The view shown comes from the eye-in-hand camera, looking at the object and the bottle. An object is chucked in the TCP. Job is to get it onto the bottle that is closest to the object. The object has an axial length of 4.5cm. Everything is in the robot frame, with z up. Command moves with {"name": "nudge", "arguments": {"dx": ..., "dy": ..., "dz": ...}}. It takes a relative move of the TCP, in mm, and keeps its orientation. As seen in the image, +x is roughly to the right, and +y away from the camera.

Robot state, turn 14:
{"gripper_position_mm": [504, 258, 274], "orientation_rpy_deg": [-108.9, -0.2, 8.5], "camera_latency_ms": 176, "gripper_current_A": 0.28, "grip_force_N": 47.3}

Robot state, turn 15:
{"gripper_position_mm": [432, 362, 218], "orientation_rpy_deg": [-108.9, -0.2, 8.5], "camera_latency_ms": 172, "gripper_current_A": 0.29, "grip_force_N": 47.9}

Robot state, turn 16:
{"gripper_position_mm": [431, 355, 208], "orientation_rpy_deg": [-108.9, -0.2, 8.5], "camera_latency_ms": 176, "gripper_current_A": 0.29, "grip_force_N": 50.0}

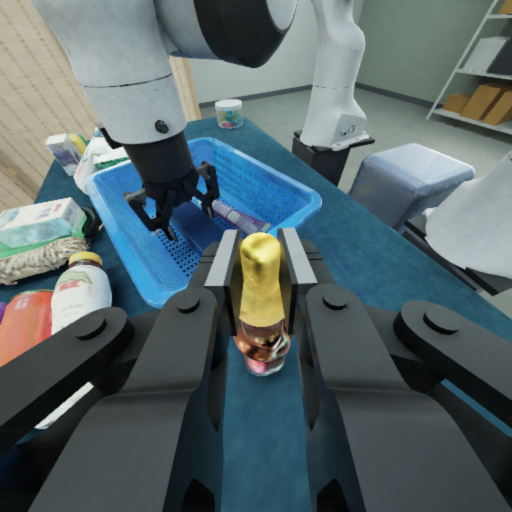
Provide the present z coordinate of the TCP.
208
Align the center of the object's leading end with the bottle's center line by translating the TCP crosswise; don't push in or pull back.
{"name": "nudge", "arguments": {"dx": -1, "dy": 5, "dz": 0}}
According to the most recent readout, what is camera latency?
176 ms
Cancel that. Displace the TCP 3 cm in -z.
{"name": "nudge", "arguments": {"dx": 0, "dy": 0, "dz": -30}}
